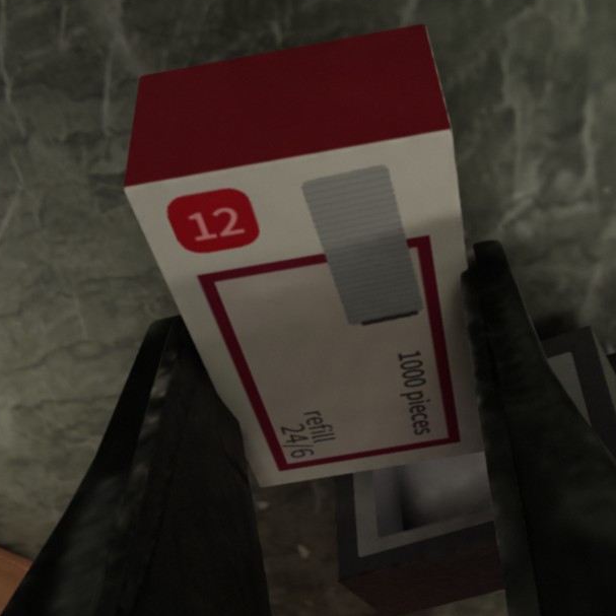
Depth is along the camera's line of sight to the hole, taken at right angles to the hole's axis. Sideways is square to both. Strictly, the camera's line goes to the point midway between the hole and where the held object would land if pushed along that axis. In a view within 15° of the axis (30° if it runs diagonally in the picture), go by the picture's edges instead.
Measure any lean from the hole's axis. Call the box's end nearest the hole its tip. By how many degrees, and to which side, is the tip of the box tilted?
16° to the left

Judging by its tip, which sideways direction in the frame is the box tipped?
Left

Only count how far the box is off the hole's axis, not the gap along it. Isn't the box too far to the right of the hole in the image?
No

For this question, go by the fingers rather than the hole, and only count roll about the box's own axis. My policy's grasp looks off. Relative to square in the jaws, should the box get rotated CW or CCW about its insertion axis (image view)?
CW

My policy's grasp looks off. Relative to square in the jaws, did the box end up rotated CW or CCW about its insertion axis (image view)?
CCW

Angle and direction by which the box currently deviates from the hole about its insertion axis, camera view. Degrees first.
2° counterclockwise

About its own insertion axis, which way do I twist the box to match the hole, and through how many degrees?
Clockwise, through 2 degrees.

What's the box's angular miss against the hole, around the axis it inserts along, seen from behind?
2 degrees counterclockwise
